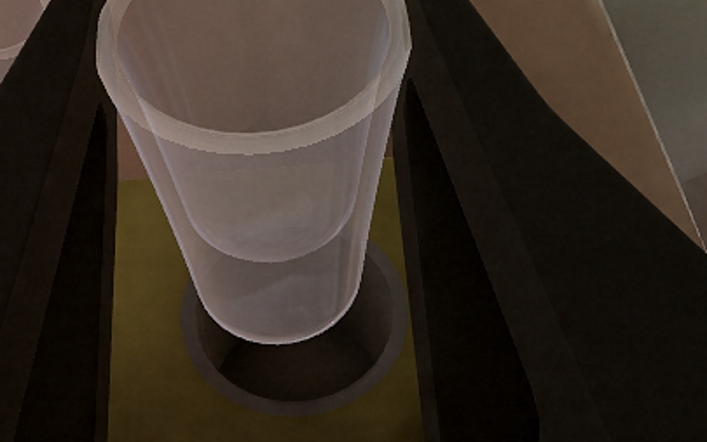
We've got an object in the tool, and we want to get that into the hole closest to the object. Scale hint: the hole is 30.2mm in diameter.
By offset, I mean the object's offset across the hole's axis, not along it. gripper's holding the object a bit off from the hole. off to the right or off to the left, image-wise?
to the left
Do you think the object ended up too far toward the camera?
No
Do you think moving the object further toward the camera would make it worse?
No
